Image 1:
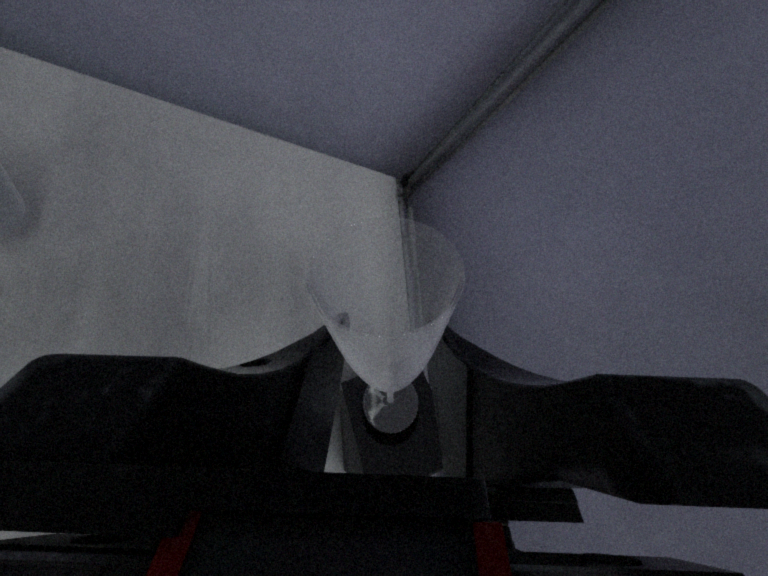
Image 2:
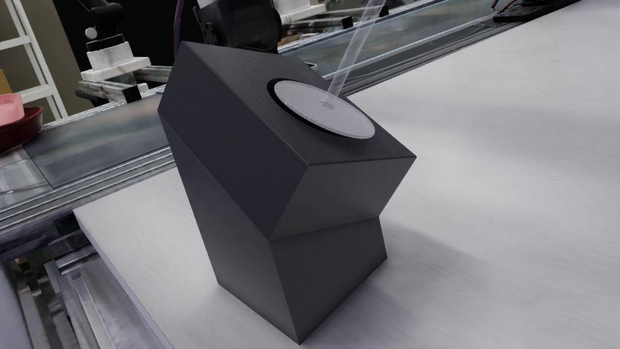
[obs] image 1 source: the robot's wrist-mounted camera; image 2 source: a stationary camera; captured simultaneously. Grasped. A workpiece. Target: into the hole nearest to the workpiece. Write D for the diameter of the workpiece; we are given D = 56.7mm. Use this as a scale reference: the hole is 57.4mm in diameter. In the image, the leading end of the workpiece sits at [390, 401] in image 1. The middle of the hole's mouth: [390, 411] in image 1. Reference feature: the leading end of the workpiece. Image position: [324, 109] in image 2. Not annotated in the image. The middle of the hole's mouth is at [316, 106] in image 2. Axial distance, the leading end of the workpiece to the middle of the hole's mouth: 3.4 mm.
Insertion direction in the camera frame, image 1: [0.03, 0.65, 0.76]
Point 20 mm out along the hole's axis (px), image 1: [389, 406]
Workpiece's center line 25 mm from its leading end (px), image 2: [345, 66]
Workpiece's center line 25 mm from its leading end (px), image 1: [390, 395]
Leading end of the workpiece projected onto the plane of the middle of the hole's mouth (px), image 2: [321, 115]
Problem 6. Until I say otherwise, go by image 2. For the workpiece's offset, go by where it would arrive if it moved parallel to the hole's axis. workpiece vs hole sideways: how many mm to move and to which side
4.4 mm, left
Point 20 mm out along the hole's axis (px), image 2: [333, 74]
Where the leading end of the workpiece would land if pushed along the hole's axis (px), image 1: [390, 402]
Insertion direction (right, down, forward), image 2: [-0.43, 0.79, 0.45]
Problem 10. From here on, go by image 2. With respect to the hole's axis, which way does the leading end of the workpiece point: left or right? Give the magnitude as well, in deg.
1.5° right
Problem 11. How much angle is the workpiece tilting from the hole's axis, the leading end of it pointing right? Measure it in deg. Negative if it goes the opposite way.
1.5
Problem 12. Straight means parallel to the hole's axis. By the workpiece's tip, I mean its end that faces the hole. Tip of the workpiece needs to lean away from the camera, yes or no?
Yes
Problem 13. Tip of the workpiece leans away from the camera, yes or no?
No
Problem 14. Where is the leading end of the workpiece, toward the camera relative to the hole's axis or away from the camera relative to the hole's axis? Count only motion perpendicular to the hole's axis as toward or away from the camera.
Toward
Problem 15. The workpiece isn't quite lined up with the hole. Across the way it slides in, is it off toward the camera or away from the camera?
toward
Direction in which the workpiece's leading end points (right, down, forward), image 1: [0.03, 0.60, 0.80]
